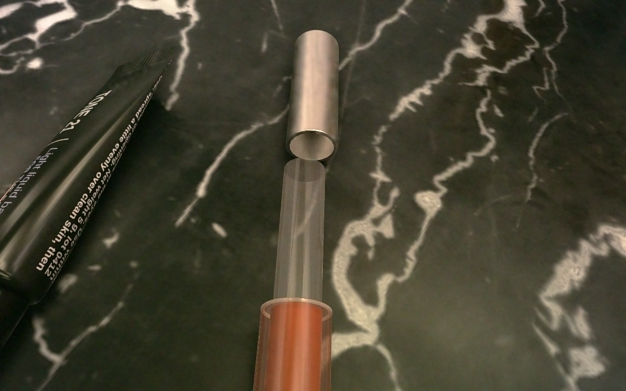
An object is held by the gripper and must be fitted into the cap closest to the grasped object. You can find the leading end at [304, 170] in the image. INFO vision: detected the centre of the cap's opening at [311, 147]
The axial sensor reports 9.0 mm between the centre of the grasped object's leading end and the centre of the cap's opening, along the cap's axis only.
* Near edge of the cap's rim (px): [312, 132]
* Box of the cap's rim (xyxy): [289, 133, 333, 160]
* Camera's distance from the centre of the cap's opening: 12.7 cm
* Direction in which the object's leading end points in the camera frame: [0.04, -0.84, 0.54]
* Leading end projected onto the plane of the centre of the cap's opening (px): [306, 142]
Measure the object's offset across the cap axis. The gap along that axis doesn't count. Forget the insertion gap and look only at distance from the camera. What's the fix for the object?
Move it away from the camera.
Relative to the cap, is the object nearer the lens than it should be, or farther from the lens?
Nearer
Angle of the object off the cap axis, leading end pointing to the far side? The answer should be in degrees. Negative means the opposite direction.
1
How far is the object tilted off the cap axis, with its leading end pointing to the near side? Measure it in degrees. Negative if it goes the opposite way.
-1
